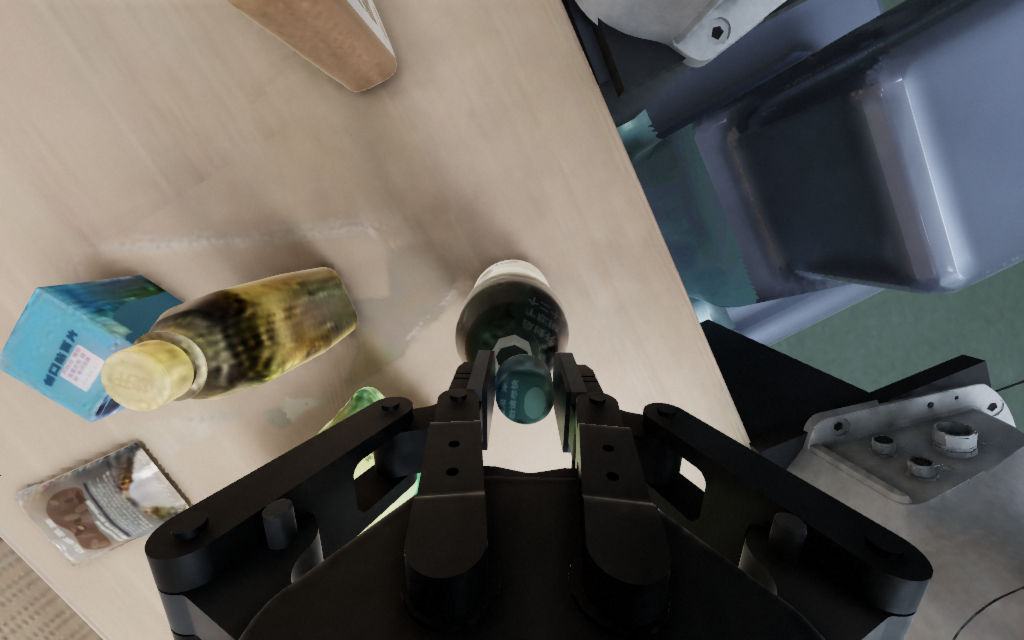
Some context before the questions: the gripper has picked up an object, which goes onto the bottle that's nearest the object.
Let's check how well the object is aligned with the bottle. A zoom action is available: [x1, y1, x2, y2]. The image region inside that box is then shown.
[480, 320, 580, 420]
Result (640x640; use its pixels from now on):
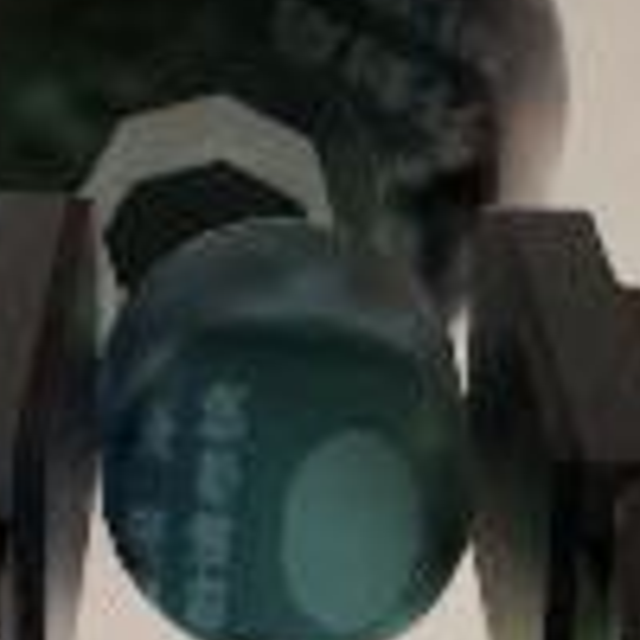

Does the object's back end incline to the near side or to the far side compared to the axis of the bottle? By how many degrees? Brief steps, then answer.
Leading end at [281, 389]
10 mm back along its center line: [285, 463]
If it were straight, that would be at [286, 452]
The difference has a component of 11.2 px to the far side
At about 15.21 px/mm, that's 11.2 / 15.21 = 0.7 mm
Its back end leans asin(0.7 / 10) = 4° that way, so its leading end points to the near side
Answer: Far side, 4°

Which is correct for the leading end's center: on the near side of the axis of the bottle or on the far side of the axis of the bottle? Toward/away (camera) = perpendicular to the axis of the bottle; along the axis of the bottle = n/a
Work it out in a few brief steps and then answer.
Leading end at [281, 389], bottle at [206, 273]
Gap along the axis ≈ 13.9 mm
Pushed straight on, it lands at [274, 313]
Its miss has a component of 43.6 px to the far side
Scale that way ≈ 13.42 px/mm
Offset = 43.6 / 13.42 = 3.2 mm
Answer: Far side

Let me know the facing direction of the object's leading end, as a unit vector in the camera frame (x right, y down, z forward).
[0.00, -0.30, 0.95]

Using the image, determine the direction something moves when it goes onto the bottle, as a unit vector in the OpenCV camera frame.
[0.00, -0.23, 0.97]

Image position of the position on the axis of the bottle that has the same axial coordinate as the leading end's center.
[207, 345]

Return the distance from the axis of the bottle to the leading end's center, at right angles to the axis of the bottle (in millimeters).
5.6 mm
